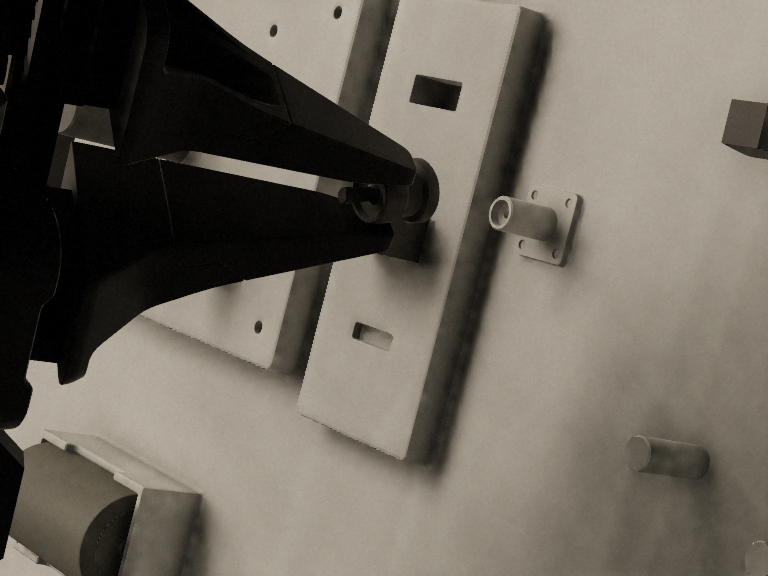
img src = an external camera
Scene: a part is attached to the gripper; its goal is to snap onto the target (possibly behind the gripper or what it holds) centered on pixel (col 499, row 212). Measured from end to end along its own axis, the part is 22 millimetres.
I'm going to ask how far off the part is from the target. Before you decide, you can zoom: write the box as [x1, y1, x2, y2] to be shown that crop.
[290, 40, 590, 340]
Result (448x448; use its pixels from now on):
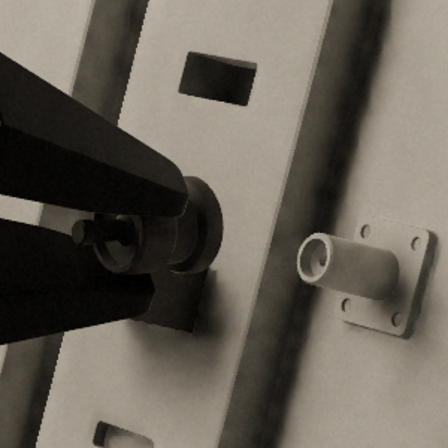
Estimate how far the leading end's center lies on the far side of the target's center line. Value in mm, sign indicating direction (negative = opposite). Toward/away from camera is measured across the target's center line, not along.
-0.6
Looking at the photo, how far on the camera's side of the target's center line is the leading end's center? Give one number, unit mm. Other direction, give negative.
0.6
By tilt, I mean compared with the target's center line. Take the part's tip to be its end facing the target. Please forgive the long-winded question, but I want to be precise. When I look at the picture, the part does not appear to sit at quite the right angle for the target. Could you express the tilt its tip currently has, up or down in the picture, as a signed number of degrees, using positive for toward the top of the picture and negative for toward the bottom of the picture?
+14°
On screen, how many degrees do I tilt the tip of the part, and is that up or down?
14°, down
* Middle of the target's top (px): [313, 257]
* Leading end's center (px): [194, 224]
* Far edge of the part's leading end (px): [163, 216]
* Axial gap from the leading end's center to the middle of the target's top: 25.6 mm
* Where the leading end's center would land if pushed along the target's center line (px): [316, 255]
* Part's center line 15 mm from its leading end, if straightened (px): [117, 204]
